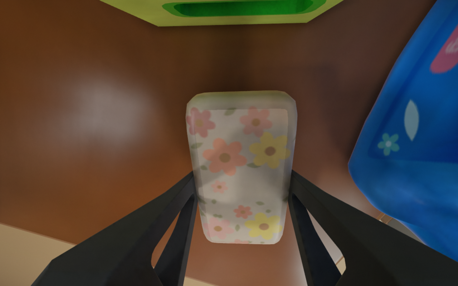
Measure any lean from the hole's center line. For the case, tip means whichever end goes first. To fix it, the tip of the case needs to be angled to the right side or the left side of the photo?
It needs to be angled to the right side.

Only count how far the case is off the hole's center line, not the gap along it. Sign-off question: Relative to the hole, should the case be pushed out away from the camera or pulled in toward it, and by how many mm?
Out away from the camera, 5 mm

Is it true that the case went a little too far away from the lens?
No

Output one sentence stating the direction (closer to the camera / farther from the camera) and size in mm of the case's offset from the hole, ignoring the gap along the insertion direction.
The case is 5 mm closer to the camera.
